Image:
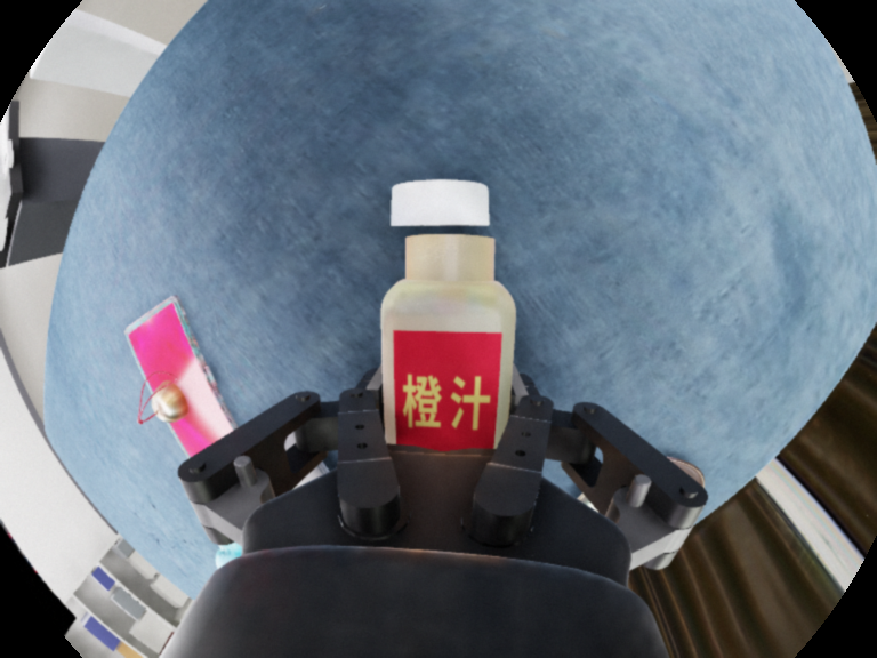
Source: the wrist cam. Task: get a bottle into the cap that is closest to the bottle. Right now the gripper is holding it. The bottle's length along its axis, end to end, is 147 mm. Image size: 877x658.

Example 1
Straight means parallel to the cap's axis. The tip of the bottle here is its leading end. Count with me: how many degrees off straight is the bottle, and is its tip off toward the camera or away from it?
7 degrees, away from the camera.
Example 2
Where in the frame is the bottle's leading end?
[450, 238]
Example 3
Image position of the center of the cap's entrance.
[440, 225]
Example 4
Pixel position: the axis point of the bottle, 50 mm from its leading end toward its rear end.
[448, 361]
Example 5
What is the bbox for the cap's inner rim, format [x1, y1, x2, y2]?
[396, 224, 484, 226]
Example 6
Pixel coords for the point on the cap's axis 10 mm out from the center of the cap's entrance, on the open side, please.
[440, 249]
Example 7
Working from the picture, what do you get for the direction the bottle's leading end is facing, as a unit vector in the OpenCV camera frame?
[0.01, -0.98, -0.18]
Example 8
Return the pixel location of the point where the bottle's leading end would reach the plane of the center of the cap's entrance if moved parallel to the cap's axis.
[450, 225]
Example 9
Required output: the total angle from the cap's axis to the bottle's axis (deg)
7°
